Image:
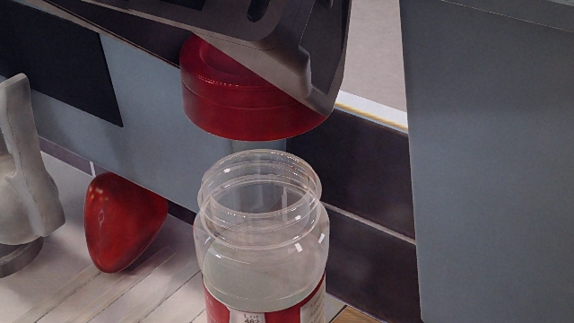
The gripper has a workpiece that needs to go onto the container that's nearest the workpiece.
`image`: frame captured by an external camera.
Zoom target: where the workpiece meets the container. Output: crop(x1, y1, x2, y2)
crop(200, 20, 420, 240)
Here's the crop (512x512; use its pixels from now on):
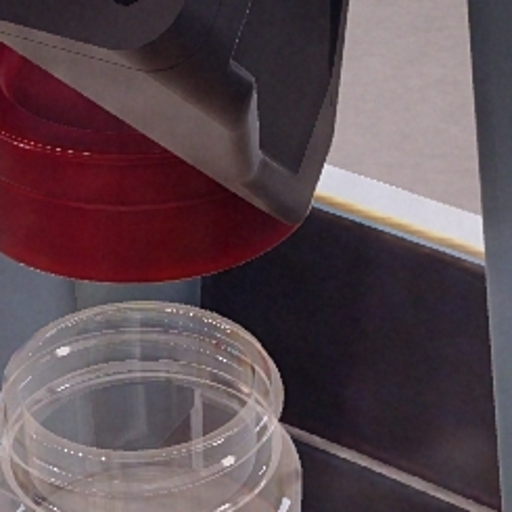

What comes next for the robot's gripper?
It's lined up and straight, so guide it straight on.

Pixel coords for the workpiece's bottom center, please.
(137, 187)

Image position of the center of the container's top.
(136, 374)

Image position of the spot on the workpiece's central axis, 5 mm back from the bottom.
(136, 152)

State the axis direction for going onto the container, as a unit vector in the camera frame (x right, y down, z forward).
[0.02, 0.82, 0.57]

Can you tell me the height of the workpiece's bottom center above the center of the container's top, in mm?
30.1

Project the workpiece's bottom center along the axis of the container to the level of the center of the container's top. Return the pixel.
(146, 379)

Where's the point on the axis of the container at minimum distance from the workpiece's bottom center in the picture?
(126, 183)
